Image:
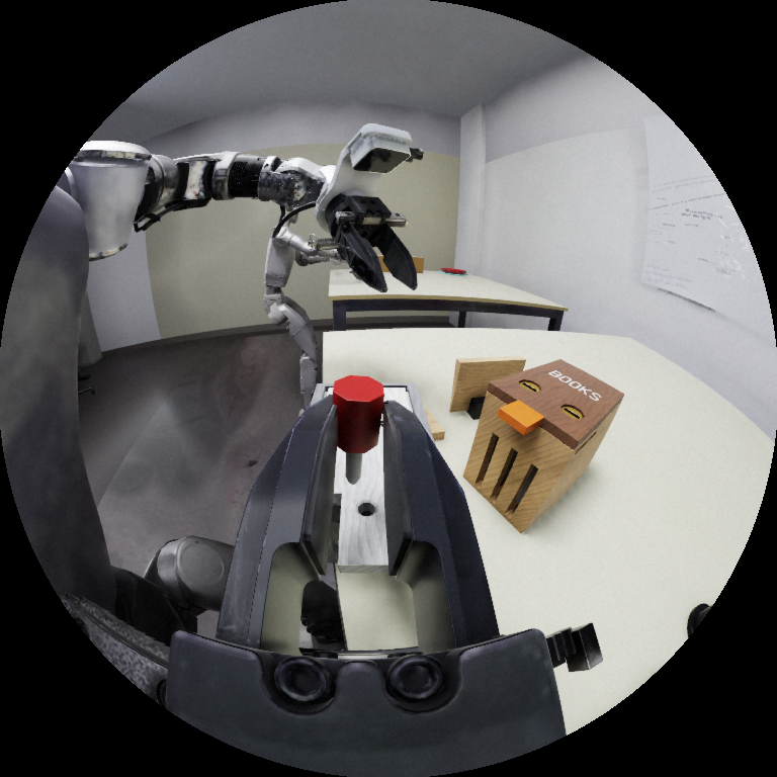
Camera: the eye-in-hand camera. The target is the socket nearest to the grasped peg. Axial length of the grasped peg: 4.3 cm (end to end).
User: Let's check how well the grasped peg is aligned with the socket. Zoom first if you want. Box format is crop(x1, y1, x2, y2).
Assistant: crop(290, 440, 400, 550)
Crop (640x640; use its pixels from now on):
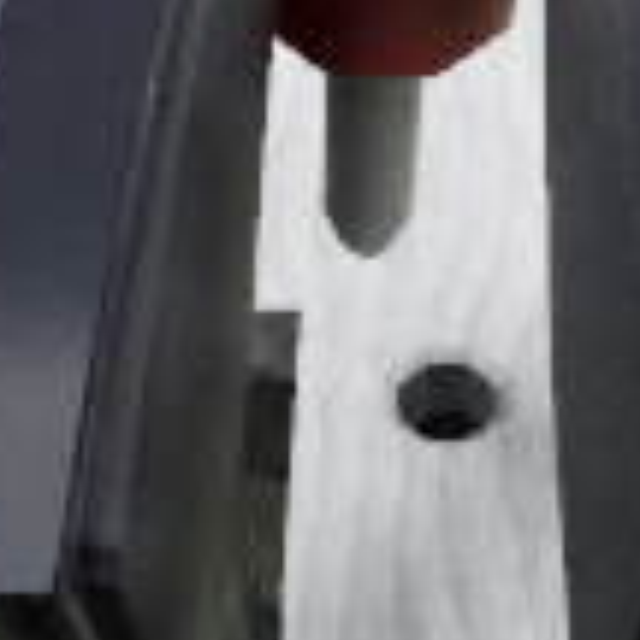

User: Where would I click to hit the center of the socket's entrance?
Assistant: (446, 394)

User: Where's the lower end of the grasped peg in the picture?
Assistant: (365, 243)

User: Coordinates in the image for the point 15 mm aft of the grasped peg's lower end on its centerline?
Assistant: (374, 87)

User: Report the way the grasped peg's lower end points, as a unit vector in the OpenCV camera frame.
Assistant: [-0.12, 0.86, 0.49]

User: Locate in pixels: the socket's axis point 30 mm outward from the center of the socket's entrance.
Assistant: (435, 112)

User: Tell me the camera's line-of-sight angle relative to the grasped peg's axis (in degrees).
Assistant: 40°

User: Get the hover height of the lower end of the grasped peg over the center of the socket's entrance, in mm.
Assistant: 15 mm

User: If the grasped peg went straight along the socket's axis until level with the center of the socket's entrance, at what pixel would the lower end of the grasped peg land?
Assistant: (377, 370)

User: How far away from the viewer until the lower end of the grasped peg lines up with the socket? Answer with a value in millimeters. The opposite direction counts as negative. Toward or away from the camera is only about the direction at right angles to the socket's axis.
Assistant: -3

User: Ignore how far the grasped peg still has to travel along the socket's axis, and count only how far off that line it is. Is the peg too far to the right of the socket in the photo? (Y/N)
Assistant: N

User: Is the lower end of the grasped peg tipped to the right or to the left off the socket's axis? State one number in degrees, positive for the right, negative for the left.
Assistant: -5

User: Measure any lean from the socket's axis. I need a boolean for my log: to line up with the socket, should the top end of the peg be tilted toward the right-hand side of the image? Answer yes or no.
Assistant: no
